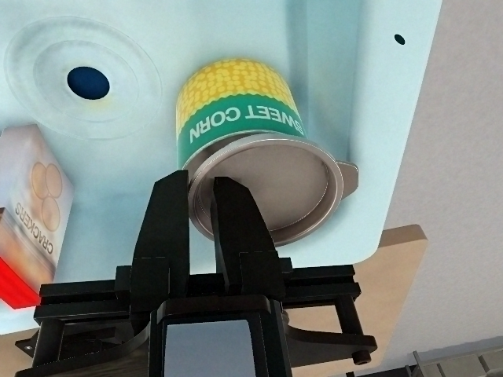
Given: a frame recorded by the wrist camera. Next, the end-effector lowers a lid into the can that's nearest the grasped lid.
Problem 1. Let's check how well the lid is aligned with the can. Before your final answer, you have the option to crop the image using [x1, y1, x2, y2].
[160, 30, 430, 300]
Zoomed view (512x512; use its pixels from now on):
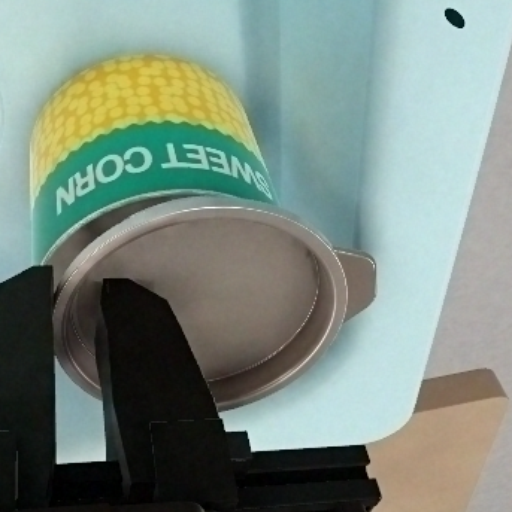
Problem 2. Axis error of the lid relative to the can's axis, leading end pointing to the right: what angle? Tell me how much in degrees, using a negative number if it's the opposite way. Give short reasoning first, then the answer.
Leading end at [195, 297]
10 mm back along its center line: [202, 331]
If it were straight, that would be at [203, 333]
The difference has a component of 0.1 px to the left
At about 4.84 px/mm, that's 0.1 / 4.84 = 0.0 mm
Its tail end leans asin(0.0 / 10) = 0° that way
=> 0
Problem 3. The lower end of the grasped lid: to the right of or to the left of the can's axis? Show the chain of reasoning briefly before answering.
Leading end at [195, 297], can at [168, 295]
Gap along the axis ≈ 5.0 mm
Pushed straight in, it lands at [191, 281]
Its miss has a component of 24.9 px to the right
Scale that way ≈ 4.49 px/mm
Offset = 24.9 / 4.49 = 5.5 mm
=> Right
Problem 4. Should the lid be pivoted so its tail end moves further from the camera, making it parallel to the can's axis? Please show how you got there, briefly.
If it were straight, the lid would be seen about 48° from end-on
It's seen about 45° from end-on
Its tail end leans 48 - 45 = 3° nearer to the camera, so its leading end points further from the camera
=> Yes
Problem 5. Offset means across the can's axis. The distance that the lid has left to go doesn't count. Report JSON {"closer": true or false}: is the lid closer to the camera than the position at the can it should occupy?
{"closer": true}
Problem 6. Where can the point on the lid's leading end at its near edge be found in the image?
[175, 197]
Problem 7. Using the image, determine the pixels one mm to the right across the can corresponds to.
4.5
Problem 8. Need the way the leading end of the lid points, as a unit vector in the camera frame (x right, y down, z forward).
[-0.13, -0.69, 0.71]
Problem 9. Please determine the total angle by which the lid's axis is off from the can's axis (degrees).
4
